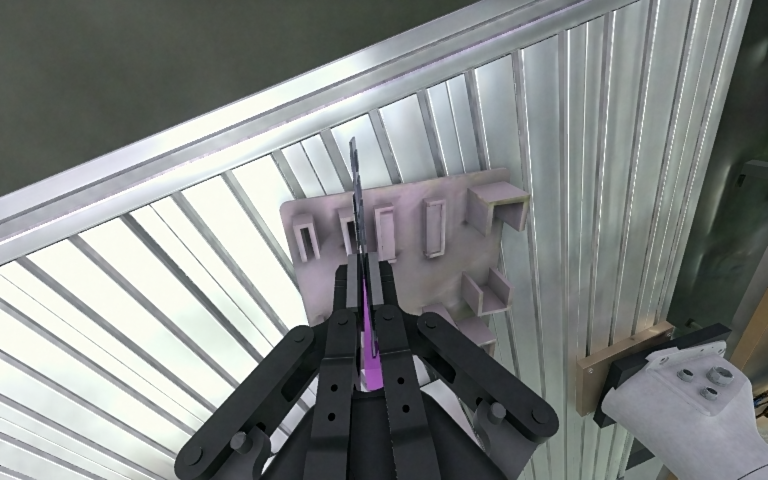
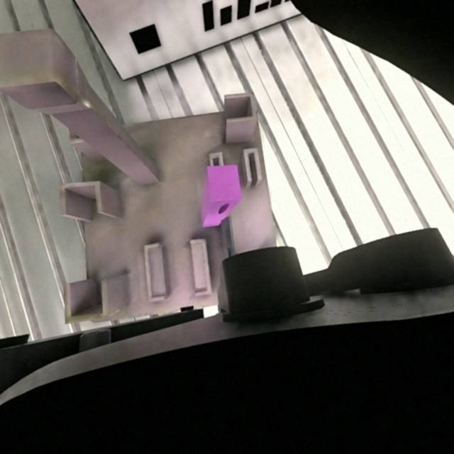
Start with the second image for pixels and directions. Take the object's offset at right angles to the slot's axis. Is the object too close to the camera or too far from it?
Too close

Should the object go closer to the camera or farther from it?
Farther

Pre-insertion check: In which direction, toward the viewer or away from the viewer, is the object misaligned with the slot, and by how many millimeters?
Toward the viewer, 6.1 mm

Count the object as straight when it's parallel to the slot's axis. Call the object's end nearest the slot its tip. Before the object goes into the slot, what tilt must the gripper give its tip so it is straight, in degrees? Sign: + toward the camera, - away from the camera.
-4°
